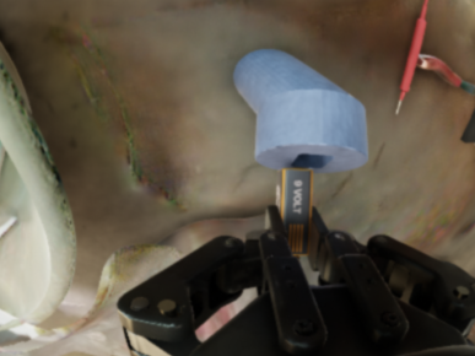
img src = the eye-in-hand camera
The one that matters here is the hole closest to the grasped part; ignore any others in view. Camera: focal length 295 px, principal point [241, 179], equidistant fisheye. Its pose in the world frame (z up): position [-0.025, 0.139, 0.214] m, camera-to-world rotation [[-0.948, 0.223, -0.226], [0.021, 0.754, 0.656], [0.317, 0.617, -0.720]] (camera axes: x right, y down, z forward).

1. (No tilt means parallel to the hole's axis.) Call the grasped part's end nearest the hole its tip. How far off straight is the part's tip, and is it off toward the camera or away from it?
8°, toward the camera
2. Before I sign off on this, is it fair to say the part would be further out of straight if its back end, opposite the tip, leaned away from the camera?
Yes
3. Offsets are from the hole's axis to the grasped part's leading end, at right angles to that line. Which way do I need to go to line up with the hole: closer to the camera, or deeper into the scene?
Closer to the camera.
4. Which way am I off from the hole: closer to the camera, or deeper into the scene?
Deeper into the scene.
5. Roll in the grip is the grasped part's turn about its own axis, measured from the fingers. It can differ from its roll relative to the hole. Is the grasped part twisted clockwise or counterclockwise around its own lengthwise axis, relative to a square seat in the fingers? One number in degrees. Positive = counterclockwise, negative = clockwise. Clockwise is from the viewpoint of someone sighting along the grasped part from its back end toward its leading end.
+1
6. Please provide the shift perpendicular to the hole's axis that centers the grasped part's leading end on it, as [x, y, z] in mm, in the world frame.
[-4.9, -8.0, 9.1]
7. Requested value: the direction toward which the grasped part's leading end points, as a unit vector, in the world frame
[-0.27, -0.73, -0.63]
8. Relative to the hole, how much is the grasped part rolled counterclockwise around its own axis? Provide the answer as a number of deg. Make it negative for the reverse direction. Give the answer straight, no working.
0
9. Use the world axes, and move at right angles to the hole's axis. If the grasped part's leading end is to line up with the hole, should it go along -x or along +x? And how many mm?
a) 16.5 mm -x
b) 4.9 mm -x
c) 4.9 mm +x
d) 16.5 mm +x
b
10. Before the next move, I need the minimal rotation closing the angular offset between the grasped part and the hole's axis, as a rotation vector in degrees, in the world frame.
[7, 0, -4]
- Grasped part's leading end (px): [294, 170]
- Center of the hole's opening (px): [311, 161]
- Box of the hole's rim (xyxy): [289, 153, 336, 168]
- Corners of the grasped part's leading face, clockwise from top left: [276, 171], [282, 167], [314, 169], [304, 172]
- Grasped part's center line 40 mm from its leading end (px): [291, 242]
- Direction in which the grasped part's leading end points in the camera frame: [0.04, -1.00, 0.04]
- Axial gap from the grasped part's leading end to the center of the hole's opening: 2.9 mm
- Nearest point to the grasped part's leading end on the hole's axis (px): [311, 166]
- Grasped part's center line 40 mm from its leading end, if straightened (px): [291, 243]
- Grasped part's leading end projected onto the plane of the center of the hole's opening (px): [294, 165]
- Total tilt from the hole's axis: 8 deg
